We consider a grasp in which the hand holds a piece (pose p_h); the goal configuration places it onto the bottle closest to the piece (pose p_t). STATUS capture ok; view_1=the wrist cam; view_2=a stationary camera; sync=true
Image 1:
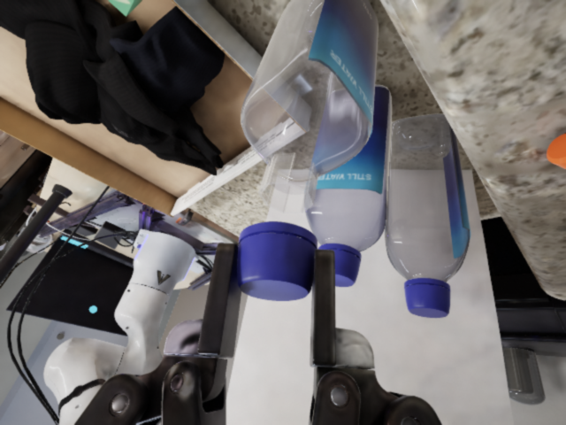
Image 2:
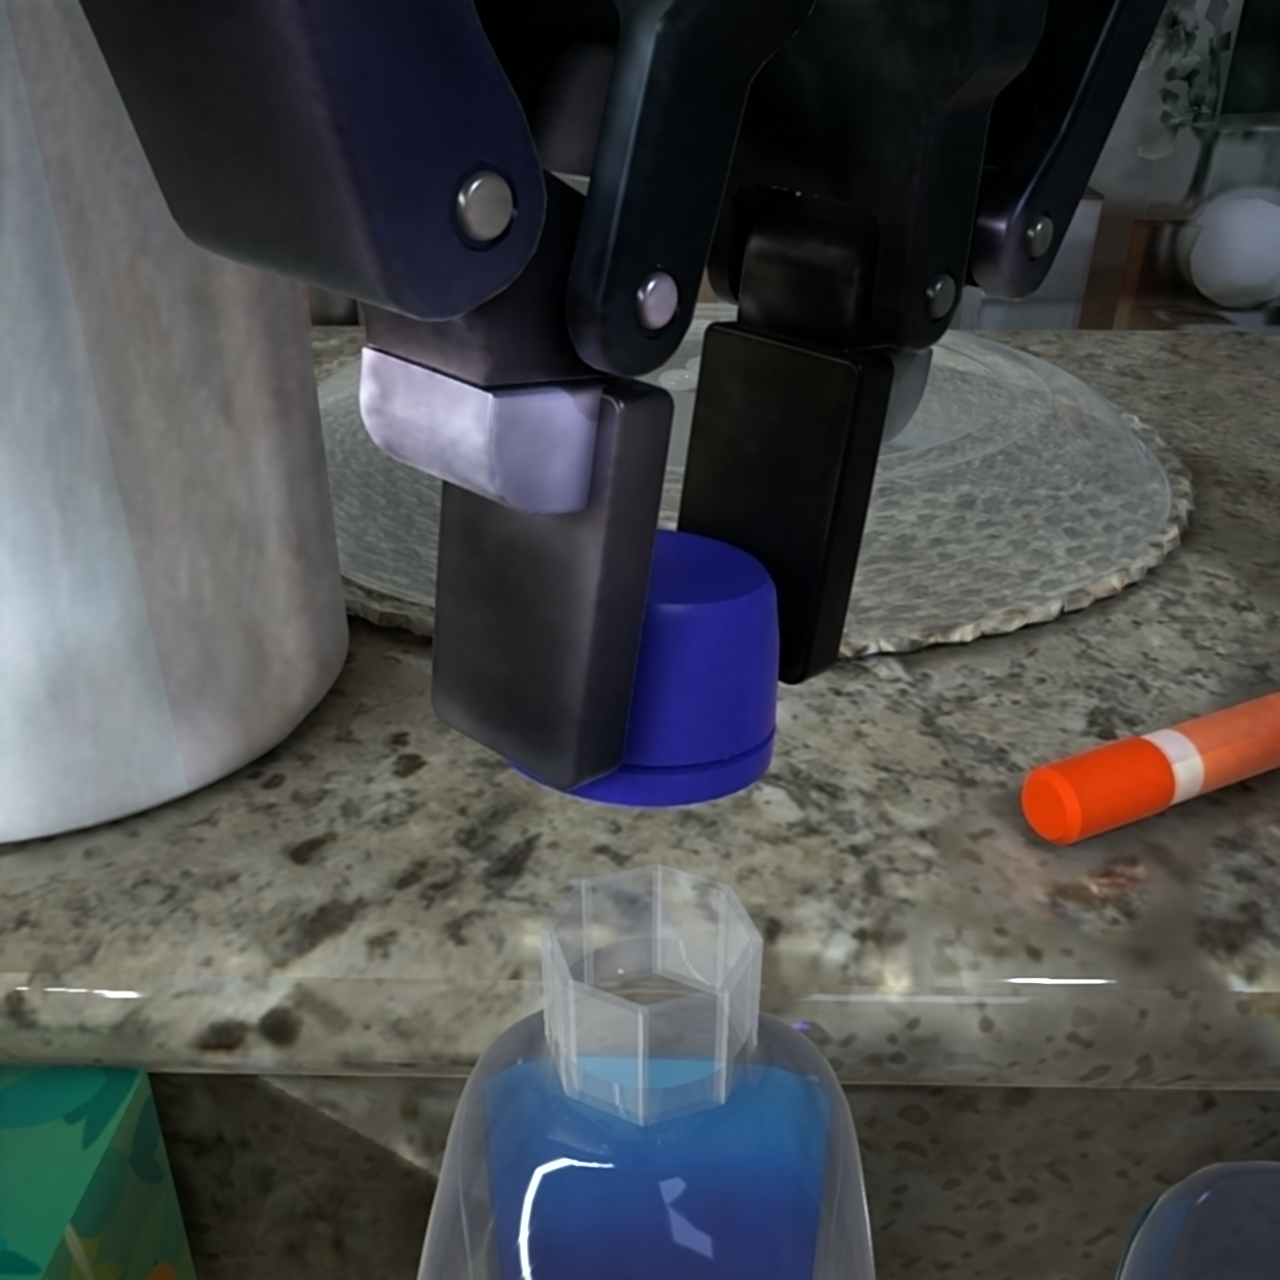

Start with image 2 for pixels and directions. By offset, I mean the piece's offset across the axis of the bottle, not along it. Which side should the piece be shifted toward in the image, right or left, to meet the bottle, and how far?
Right, 2.3 mm
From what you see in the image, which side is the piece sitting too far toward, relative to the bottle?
The left
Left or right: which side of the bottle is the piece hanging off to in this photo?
left
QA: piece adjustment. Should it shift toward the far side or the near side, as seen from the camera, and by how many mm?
Near side, 4.8 mm
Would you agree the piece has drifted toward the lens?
No
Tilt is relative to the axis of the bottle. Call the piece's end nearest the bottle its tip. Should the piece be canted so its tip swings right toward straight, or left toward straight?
Right
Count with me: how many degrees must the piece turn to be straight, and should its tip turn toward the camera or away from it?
6 degrees, away from the camera.
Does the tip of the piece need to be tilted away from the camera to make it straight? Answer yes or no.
yes
